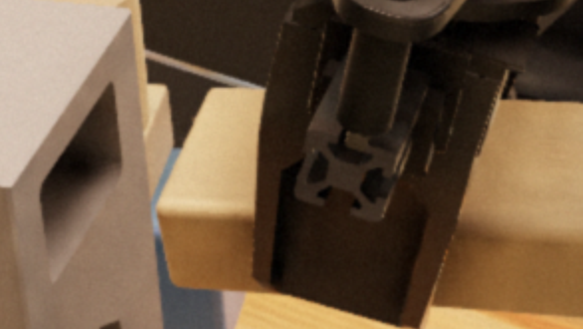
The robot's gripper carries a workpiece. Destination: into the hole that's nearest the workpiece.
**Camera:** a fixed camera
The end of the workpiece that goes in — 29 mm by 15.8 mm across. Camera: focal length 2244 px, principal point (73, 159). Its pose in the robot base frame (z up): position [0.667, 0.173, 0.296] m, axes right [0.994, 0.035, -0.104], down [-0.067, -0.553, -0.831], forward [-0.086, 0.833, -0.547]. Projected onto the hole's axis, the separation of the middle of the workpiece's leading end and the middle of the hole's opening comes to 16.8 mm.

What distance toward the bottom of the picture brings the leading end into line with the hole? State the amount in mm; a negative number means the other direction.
1

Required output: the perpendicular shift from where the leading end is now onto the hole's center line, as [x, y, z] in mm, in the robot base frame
[0.2, 0.5, -1.9]

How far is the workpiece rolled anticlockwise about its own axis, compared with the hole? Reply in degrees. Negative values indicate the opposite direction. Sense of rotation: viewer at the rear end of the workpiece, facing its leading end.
5.2

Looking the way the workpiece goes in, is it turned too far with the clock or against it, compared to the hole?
Against it

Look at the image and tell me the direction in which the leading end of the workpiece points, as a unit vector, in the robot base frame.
[-0.95, 0.30, -0.05]

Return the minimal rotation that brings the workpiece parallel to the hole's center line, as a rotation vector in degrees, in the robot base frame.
[1, 3, -1]

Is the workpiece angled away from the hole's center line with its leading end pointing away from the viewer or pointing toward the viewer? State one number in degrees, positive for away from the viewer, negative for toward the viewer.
0.7

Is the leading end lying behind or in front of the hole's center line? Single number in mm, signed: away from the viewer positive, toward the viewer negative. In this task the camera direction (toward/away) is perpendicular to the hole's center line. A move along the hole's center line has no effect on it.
-2

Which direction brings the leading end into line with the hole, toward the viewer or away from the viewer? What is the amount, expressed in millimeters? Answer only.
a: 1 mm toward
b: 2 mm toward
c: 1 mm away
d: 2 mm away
d

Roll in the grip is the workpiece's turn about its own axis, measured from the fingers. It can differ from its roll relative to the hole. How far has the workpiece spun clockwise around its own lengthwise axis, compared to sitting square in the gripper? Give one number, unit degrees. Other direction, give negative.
-6.1

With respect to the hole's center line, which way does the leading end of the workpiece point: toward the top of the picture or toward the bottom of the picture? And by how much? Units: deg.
3.4 degrees down

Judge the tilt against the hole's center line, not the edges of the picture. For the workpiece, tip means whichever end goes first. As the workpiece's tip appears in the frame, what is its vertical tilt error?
Tip tilted down
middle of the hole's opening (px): (83, 180)
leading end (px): (188, 184)
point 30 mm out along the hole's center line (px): (277, 205)
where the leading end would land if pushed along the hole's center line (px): (80, 171)
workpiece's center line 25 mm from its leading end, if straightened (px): (356, 206)
